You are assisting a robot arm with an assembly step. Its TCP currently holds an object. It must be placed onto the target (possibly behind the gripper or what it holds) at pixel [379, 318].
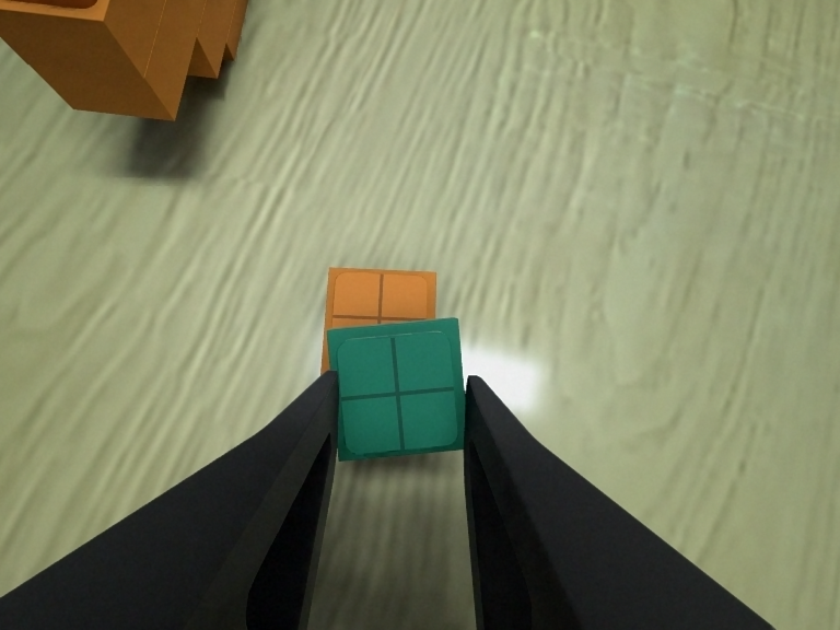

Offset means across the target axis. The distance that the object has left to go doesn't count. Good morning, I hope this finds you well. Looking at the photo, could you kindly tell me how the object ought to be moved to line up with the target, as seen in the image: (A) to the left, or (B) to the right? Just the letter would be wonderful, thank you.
A

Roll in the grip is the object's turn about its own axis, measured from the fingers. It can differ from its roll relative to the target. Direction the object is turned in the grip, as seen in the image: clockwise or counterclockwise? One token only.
counterclockwise

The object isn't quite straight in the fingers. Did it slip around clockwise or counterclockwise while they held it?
It slipped around counterclockwise, 7 degrees.

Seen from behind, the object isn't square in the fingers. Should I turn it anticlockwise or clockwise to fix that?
clockwise

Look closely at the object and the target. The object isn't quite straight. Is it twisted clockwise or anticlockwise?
anticlockwise

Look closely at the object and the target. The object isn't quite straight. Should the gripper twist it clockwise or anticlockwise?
clockwise

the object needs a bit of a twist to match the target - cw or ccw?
cw

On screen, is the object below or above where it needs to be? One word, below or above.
below

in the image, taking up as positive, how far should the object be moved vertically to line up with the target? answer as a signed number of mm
+18.6 mm

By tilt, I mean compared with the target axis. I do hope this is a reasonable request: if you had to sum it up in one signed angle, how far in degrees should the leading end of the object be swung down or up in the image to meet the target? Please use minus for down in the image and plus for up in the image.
-15°
